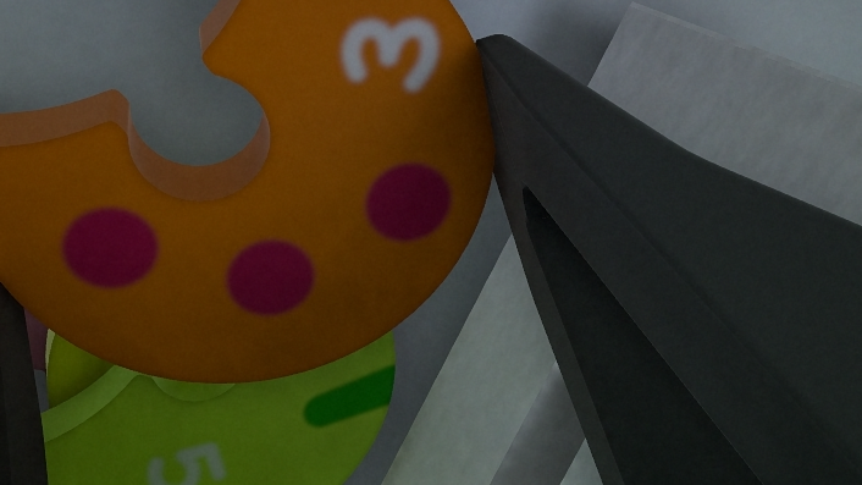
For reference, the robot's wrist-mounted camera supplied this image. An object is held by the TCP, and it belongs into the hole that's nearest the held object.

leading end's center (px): x=419, y=280
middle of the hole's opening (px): x=602, y=337
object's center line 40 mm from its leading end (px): x=101, y=49
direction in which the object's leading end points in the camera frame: [0.69, 0.54, 0.49]
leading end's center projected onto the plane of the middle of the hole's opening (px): x=603, y=337
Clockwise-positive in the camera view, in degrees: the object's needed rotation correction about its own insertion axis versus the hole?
-12°
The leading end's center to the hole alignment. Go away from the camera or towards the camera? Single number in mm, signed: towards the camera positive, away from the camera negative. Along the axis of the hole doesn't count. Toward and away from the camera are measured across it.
0
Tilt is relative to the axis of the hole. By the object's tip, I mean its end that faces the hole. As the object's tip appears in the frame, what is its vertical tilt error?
Tip tilted down
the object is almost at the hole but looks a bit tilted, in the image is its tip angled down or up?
its tip is angled down.
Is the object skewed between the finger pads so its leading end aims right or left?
right
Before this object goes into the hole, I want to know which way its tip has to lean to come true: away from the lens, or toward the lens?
Away from the lens
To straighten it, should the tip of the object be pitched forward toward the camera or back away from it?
The tip should be pitched back away from the camera.
